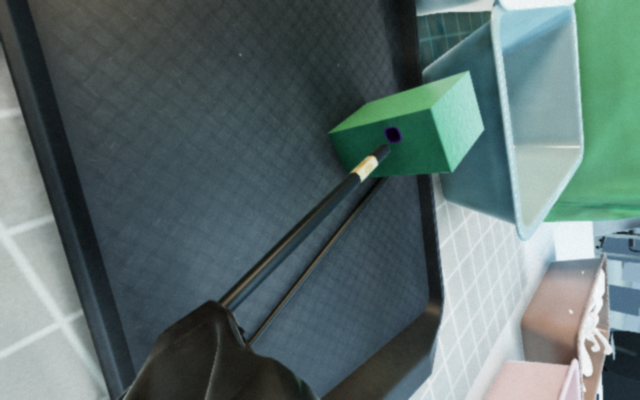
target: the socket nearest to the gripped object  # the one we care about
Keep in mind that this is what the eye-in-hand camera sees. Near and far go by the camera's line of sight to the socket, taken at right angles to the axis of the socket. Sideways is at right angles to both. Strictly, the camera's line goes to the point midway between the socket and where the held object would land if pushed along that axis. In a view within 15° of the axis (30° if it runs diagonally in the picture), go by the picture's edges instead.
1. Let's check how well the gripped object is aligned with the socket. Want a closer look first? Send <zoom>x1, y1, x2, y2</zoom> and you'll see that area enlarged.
<zoom>330, 90, 430, 190</zoom>
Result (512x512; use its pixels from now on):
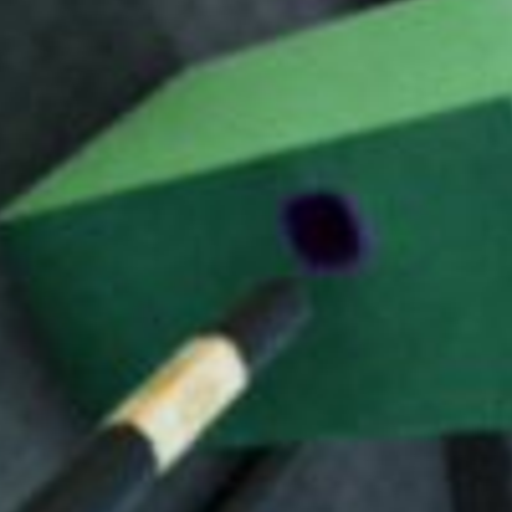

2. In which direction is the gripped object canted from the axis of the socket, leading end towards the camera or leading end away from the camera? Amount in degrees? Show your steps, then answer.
Leading end at (282, 299)
30 mm back along its center line: (161, 419)
If it were straight, that would be at (147, 429)
The difference has a component of 16.2 px towards the camera
At about 5.61 px/mm, that's 16.2 / 5.61 = 2.9 mm
Its tail end leans asin(2.9 / 30) = 6° that way, so its leading end points away from the camera
So: away, 6 deg
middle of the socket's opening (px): (322, 230)
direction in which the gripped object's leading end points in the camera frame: [0.59, -0.56, 0.58]
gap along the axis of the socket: 14.5 mm
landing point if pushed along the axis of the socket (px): (339, 243)
